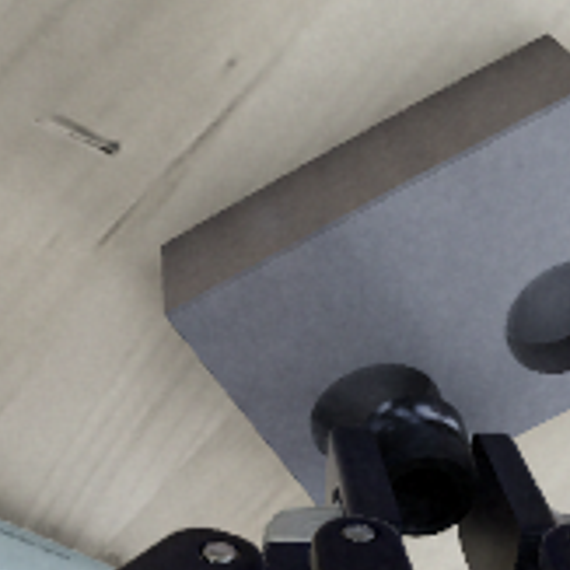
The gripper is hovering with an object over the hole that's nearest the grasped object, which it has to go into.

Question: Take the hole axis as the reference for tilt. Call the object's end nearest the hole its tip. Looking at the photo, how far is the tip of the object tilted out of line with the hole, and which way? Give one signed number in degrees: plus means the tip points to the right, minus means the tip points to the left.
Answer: 5°
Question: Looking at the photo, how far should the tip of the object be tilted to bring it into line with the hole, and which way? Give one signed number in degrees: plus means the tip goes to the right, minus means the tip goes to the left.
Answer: -5°
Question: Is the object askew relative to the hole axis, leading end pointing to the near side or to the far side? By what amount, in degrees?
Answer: far side, 7 degrees
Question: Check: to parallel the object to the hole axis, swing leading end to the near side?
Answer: yes
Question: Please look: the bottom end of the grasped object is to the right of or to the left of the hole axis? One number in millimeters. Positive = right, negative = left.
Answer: 5.1
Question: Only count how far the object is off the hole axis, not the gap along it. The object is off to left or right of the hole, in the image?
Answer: Right
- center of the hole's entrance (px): (376, 418)
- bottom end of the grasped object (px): (412, 439)
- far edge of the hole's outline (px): (392, 464)
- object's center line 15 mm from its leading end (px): (421, 491)
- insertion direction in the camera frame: [-0.10, -0.60, 0.80]
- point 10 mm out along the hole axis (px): (387, 452)
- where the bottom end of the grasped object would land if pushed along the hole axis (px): (403, 412)
